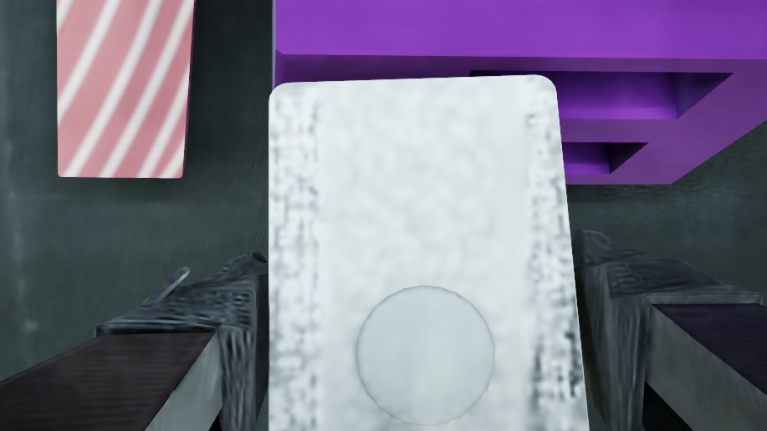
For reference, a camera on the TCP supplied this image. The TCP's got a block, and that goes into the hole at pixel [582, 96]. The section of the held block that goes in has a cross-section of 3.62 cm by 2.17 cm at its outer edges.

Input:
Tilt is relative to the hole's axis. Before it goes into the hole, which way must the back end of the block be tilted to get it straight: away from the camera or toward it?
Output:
The back end must be tilted 5° away from the camera.
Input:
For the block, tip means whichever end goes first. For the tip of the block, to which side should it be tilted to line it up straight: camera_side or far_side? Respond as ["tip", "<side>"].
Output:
["tip", "camera_side"]
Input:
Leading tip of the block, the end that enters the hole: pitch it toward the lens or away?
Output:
Toward the lens
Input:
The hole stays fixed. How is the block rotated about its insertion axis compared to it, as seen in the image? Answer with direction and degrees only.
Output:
counterclockwise 7 degrees
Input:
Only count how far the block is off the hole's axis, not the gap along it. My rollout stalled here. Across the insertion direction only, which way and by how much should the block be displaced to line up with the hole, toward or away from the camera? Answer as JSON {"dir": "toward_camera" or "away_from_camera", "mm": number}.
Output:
{"dir": "away_from_camera", "mm": 13}
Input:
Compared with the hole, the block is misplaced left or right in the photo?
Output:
Left
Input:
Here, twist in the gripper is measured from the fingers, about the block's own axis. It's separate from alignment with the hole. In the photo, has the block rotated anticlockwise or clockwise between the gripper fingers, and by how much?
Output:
It has rotated 2° anticlockwise between the fingers.
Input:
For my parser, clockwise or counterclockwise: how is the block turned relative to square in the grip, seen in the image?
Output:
counterclockwise
